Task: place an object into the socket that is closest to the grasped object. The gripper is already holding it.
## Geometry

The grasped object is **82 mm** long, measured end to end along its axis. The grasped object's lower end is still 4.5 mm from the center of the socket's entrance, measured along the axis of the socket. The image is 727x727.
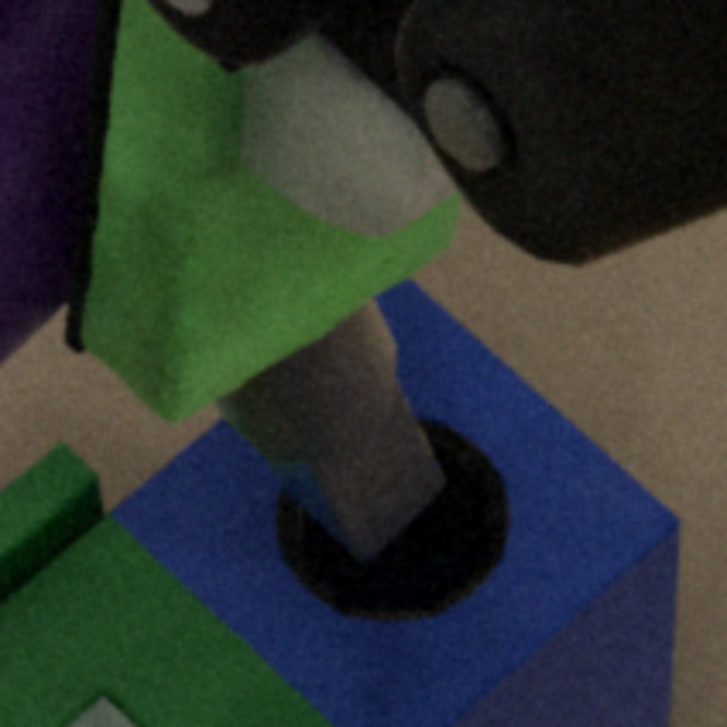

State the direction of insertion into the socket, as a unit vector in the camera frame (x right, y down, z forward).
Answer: [0.03, 0.46, 0.89]
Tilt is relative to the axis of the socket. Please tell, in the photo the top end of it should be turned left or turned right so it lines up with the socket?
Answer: right
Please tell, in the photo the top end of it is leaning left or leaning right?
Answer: left
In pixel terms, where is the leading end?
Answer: (372, 499)
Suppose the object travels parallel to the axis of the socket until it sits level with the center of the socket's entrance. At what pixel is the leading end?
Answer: (374, 530)
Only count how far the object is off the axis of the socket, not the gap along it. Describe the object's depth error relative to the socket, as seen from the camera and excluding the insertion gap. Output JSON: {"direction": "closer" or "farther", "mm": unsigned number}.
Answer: {"direction": "closer", "mm": 1.0}
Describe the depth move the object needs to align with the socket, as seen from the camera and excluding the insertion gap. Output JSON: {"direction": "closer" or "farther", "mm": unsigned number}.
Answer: {"direction": "farther", "mm": 1.0}
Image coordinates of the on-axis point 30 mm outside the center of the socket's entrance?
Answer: (381, 294)
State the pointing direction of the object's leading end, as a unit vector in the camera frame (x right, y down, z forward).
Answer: [0.19, 0.33, 0.93]
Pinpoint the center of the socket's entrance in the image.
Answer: (392, 517)
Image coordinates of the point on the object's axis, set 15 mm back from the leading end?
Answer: (331, 421)
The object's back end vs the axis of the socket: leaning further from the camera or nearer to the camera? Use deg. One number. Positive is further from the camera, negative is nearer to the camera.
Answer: -7
